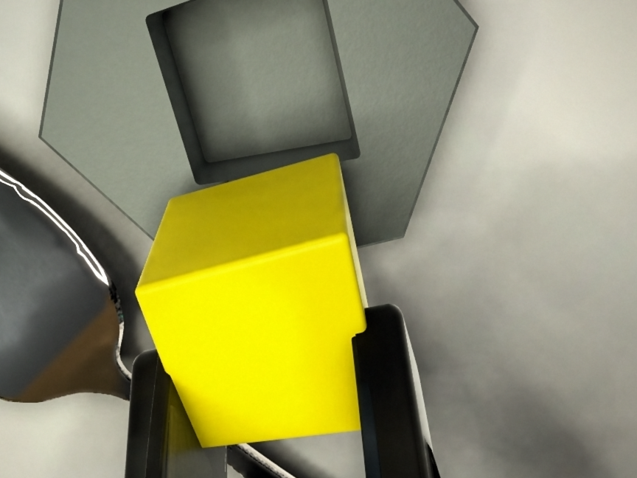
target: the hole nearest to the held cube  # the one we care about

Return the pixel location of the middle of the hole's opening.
(255, 83)

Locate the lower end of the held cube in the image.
(272, 255)

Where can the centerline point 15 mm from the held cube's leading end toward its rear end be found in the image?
(269, 303)

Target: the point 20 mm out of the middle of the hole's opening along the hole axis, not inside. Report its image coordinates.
(250, 100)

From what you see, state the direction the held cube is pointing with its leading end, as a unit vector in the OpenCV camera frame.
[-0.02, -0.50, 0.86]

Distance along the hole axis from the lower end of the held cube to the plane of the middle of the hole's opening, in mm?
Hard to tell when looking along the axis: probably 0 to 12 mm. A look from the side would settle it.

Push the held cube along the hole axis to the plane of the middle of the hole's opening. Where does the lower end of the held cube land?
(273, 237)

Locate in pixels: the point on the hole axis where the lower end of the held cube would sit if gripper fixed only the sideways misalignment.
(253, 90)

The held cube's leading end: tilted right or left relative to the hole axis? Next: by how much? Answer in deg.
right, 1°

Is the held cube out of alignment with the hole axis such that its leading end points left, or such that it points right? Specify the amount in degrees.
right, 1°

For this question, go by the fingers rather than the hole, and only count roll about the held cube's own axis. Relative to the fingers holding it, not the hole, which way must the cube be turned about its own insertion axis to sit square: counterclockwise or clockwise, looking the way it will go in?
Counterclockwise

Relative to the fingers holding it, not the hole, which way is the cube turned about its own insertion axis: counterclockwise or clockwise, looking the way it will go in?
Clockwise

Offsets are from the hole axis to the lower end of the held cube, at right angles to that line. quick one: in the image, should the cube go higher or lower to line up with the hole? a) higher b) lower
a

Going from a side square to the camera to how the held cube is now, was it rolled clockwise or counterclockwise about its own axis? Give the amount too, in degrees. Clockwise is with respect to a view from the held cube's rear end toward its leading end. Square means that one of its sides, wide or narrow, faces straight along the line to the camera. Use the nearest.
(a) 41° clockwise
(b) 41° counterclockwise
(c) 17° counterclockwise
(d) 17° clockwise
c

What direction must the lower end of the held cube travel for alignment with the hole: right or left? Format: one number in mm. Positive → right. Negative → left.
-2.3

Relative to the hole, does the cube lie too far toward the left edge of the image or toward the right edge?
It lies too far toward the right edge.

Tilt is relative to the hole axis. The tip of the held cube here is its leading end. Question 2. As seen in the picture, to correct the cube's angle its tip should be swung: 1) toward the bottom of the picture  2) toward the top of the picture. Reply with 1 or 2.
1

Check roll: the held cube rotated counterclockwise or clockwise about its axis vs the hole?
clockwise

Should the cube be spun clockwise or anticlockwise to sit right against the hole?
anticlockwise

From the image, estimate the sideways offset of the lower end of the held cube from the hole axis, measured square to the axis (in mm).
26.7 mm

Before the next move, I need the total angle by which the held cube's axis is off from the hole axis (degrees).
8°
